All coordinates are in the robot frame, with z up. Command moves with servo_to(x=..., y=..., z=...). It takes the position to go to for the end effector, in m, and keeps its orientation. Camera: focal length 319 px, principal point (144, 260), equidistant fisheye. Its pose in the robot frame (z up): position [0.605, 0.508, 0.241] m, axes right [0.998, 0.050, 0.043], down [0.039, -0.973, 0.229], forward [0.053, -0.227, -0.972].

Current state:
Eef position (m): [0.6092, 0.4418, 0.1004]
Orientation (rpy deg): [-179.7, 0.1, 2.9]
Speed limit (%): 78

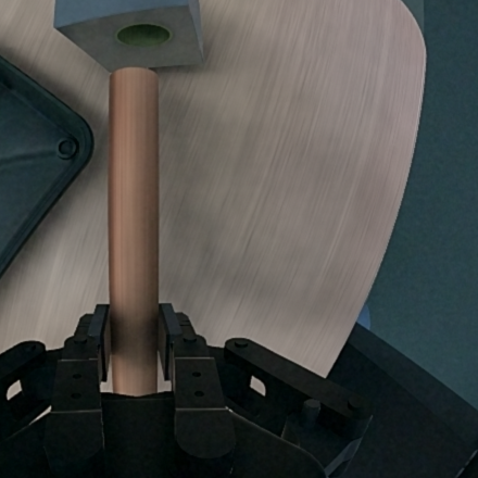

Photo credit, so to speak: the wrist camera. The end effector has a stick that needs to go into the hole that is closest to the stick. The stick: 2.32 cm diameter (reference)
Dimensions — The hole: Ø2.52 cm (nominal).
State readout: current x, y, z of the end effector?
[0.6092, 0.4418, 0.1004]
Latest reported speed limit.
78%
